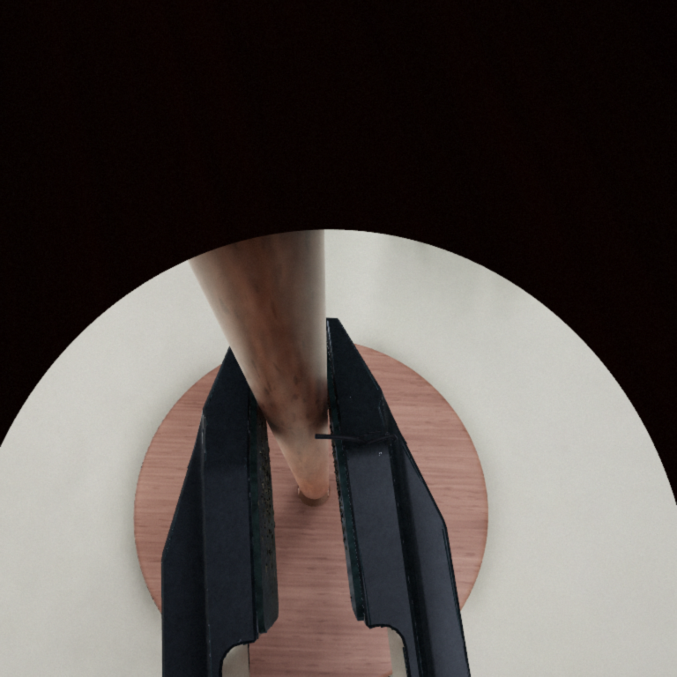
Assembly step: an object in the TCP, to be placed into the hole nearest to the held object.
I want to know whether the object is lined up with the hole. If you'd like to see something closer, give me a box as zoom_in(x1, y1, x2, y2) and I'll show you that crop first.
zoom_in(250, 420, 360, 530)
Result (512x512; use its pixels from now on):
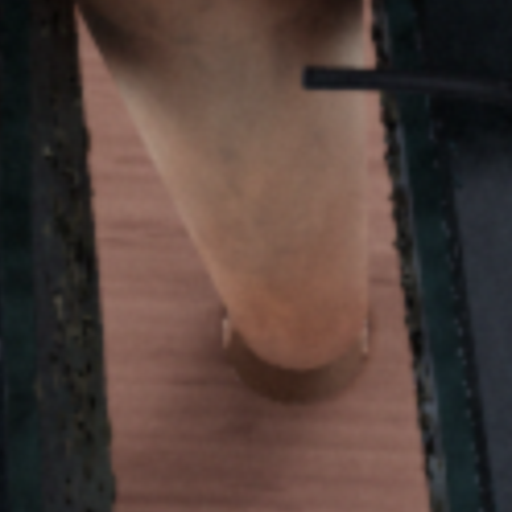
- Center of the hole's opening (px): (295, 330)
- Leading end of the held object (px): (299, 299)
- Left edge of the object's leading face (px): (230, 298)
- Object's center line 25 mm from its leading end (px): (292, 268)
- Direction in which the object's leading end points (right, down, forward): [-0.01, 0.33, 0.94]
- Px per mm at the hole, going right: 11.4
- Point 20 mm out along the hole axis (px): (297, 264)
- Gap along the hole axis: 4 mm
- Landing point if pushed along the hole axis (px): (299, 311)
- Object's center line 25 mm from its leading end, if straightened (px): (302, 212)
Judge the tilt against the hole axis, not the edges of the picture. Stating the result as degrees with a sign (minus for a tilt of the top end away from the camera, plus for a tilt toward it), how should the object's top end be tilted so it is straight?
-10°
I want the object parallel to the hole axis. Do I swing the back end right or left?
Right
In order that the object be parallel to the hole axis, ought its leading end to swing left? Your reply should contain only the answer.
Yes
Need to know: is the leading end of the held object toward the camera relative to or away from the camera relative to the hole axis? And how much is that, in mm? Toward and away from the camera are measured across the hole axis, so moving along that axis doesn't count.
2 mm away
